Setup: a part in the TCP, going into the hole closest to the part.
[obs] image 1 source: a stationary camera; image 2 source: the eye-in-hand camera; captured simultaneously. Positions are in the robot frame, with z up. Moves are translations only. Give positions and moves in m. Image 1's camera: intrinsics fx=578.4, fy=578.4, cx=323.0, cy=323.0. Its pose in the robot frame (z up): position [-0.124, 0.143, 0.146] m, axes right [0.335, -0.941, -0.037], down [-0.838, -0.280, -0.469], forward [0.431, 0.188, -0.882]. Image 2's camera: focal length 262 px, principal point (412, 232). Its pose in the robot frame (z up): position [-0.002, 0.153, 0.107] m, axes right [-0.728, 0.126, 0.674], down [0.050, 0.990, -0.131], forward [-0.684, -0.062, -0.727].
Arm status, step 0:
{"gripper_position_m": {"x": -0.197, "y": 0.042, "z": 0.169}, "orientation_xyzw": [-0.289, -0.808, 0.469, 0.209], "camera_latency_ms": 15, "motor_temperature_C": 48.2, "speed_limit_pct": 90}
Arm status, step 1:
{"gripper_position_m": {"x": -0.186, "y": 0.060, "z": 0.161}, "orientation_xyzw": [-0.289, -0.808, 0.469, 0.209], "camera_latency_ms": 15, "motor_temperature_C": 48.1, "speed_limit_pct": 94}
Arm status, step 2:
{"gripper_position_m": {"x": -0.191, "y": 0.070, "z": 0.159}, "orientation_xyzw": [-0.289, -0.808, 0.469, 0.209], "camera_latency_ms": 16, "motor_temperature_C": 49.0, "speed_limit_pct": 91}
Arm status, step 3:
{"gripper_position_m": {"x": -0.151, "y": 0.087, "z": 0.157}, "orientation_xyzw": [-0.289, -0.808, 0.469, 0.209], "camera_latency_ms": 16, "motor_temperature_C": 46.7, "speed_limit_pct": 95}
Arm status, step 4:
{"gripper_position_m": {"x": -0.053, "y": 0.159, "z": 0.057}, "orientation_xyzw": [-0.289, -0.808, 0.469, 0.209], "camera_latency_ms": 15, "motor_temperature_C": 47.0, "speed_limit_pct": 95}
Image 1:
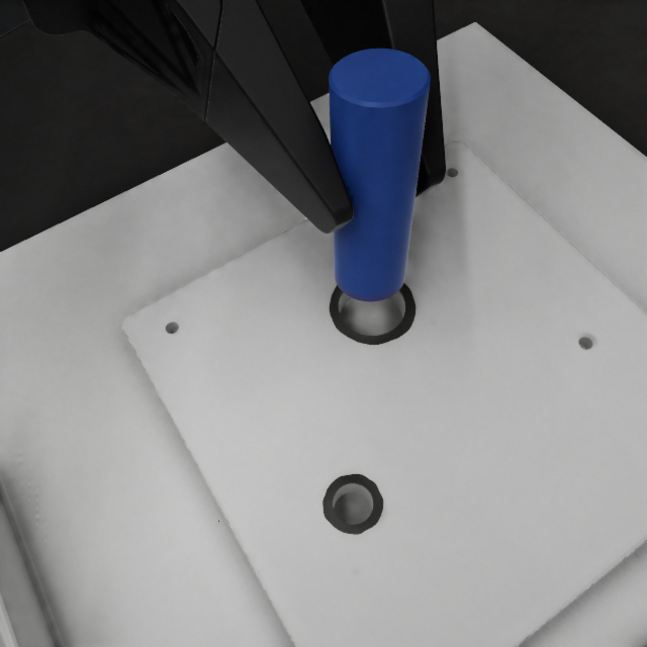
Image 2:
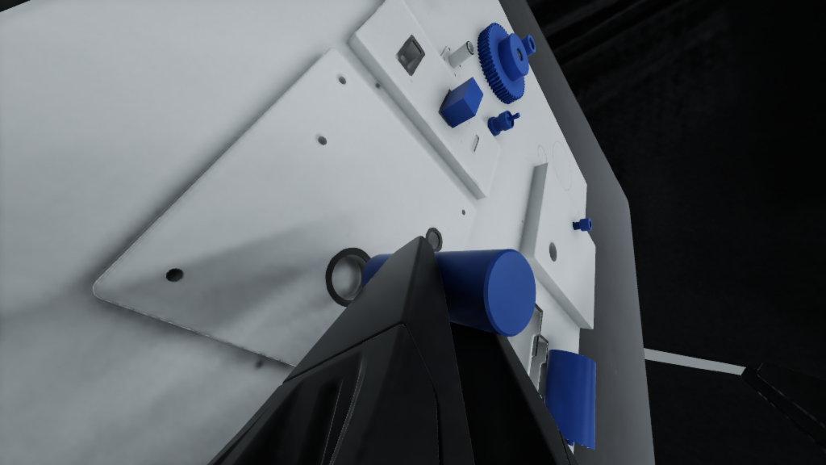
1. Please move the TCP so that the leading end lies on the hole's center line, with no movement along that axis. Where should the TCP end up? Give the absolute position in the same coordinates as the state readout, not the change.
{"x": -0.051, "y": 0.158, "z": 0.057}
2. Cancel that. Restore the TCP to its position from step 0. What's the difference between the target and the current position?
{"x": -0.144, "y": -0.117, "z": 0.112}
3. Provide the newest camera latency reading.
15 ms
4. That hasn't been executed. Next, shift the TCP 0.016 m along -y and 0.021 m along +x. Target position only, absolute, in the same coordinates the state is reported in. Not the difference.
{"x": -0.032, "y": 0.143, "z": 0.057}
